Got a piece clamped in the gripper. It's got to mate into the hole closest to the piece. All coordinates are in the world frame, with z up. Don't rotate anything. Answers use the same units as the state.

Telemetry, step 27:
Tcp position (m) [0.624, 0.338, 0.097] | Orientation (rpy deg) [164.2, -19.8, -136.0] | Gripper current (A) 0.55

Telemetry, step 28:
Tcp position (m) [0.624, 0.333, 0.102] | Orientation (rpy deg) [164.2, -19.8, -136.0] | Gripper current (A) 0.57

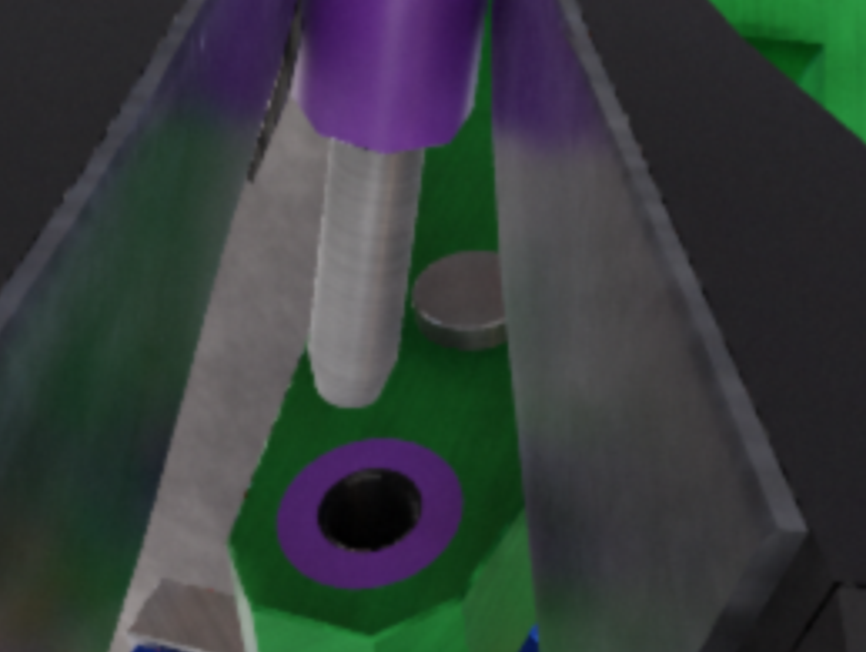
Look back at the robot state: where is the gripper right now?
[0.624, 0.333, 0.102]
